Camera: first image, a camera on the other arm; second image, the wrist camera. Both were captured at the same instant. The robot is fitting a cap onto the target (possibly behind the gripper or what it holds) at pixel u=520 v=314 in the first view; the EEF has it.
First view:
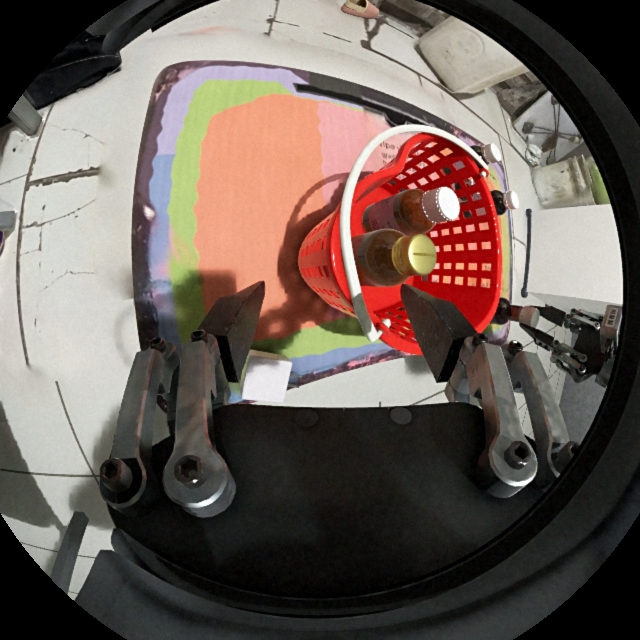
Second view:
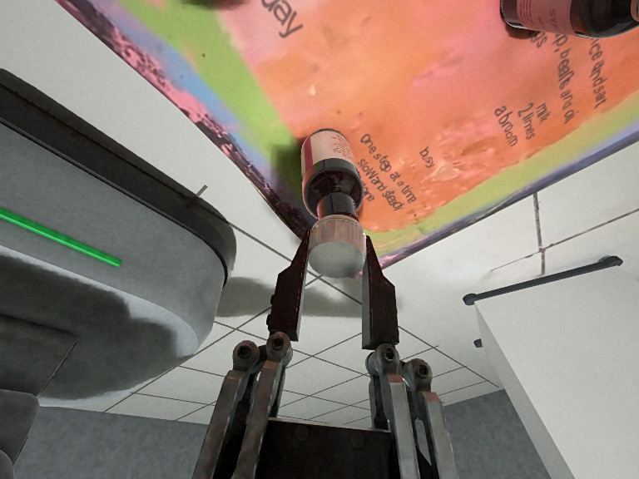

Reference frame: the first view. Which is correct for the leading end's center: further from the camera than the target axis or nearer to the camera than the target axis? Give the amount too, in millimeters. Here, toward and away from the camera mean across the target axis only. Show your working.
The first view: leading end at (523, 315), target at (520, 314)
The second view: leading end at (337, 234), target at (339, 227)
Let g be the gap along the axis, d the offset away from the first view's camera, and s the offset downward in the first view
s ≈ 1.7 mm
In the first view it looks 5.0 mm out along the axis: 0.92 g + 0.39 d = 5.0
In the second view it looks 3.7 mm out along the axis: 0.67 g + 0.7 d + 0.27 s = 3.7
Solving: g = 5.8 mm, d = -1.0 mm
=> 1.0 mm nearer

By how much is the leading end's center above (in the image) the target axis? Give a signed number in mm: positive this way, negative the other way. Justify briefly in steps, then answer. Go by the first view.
Leading end at (523, 315), target at (520, 314)
Gap along the axis ≈ 5.9 mm
Pushed straight on, it lands at (520, 315)
Its miss has a component of 1.2 px toward the bottom of the picture
Scale that way ≈ 0.68 px/mm
Offset = 1.2 / 0.68 = 1.8 mm
=> -1.8

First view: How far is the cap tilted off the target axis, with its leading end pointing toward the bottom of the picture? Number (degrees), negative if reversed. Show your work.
Leading end at (523, 315)
20 mm back along its center line: (534, 319)
If it were straight, that would be at (535, 317)
The difference has a component of 2.1 px toward the bottom of the picture
At about 0.71 px/mm, that's 2.1 / 0.71 = 3.0 mm
Its tail end leans asin(3.0 / 20) = 9° that way, so its leading end points toward the top of the picture
=> -9

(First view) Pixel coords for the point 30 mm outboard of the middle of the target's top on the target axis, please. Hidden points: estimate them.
(538, 316)

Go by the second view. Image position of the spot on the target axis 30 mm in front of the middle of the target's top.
(346, 265)

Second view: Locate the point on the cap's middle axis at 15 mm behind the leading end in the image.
(336, 253)

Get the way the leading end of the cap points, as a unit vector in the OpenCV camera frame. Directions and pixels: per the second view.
[0.09, -0.71, 0.70]

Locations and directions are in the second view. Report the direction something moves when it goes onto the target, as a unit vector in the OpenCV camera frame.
[-0.07, -0.69, 0.72]

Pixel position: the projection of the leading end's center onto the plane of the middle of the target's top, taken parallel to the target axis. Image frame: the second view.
(336, 228)
